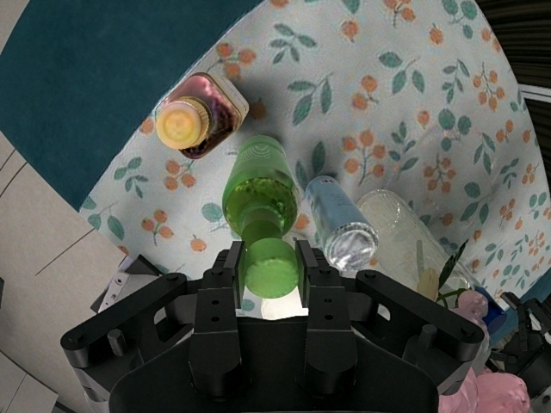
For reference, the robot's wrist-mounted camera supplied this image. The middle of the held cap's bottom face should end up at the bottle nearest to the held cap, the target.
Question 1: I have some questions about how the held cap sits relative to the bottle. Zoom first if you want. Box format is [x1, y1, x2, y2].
[220, 200, 320, 300]
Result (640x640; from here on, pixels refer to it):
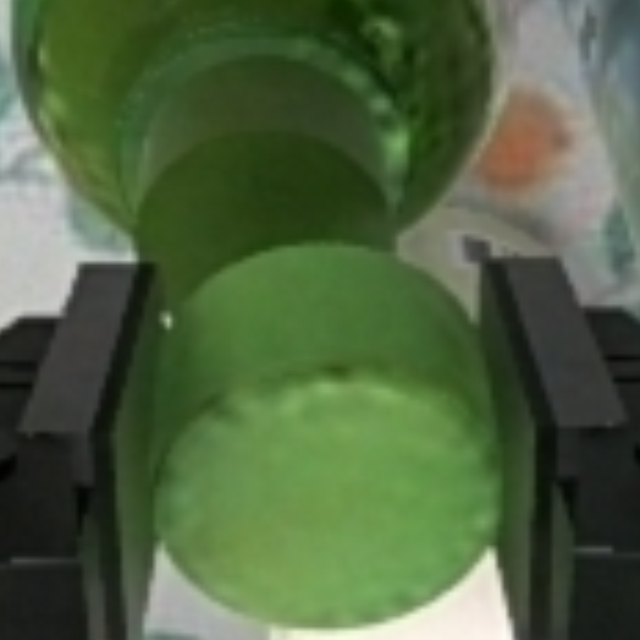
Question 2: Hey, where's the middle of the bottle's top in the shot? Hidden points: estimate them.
x=264, y=245
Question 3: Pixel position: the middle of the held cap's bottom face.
x=320, y=382
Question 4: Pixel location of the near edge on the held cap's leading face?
x=317, y=241
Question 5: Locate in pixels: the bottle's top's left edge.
x=132, y=248
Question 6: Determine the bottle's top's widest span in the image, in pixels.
262 px
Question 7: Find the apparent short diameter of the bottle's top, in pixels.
222 px
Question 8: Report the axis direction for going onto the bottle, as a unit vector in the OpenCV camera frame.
[-0.05, -0.41, 0.91]
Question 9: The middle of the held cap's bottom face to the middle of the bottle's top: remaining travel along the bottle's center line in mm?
23.6 mm
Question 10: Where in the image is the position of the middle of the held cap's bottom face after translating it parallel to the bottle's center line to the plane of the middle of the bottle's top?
x=313, y=246
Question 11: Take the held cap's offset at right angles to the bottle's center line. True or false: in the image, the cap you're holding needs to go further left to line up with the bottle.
True
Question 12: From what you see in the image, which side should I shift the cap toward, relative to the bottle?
The left
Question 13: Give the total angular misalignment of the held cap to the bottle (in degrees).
1°
